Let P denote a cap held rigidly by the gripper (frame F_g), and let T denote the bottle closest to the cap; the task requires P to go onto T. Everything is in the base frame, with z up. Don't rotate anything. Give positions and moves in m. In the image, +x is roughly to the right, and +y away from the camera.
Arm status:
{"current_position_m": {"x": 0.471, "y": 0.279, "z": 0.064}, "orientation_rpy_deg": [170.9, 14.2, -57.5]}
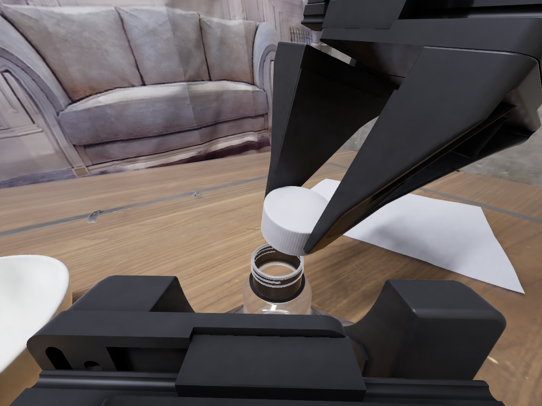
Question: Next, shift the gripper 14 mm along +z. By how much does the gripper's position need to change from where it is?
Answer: {"x": 0.000, "y": 0.000, "z": 0.014}
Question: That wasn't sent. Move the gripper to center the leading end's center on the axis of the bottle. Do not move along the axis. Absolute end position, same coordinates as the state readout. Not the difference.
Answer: {"x": 0.462, "y": 0.280, "z": 0.064}
